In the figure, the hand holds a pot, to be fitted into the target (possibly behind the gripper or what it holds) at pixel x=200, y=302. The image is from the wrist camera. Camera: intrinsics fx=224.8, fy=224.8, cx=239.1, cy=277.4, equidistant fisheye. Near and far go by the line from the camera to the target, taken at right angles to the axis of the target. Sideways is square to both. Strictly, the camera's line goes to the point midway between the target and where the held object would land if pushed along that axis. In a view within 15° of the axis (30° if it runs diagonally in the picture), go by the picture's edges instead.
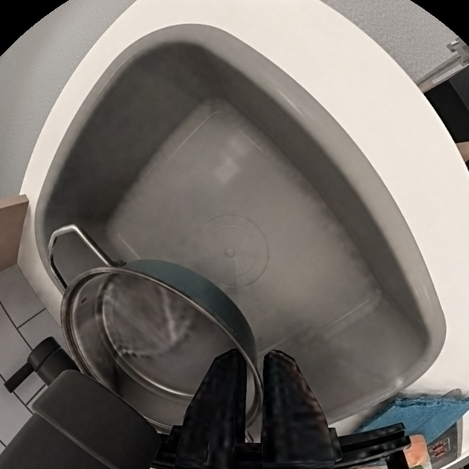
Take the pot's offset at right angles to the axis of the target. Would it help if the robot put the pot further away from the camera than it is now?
No
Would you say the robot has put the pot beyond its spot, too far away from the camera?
Yes
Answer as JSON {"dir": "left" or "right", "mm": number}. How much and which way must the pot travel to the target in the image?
{"dir": "right", "mm": 1.4}
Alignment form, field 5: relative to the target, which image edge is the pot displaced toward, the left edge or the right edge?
Left edge
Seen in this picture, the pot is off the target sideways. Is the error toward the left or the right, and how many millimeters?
Toward the left, 1.4 mm
